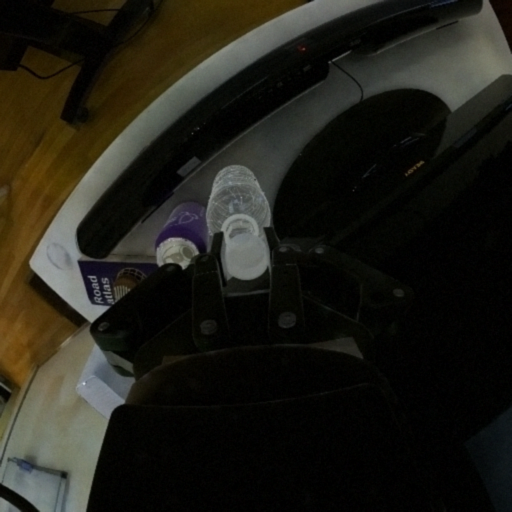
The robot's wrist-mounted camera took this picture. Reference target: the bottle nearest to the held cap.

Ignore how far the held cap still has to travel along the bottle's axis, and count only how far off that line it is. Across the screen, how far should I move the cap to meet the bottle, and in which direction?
2.5 mm to the left
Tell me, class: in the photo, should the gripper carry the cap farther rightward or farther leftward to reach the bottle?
It should carry it farther leftward.
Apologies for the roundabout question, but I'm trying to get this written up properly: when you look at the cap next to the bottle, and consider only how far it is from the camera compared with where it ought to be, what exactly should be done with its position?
Move it farther from the camera
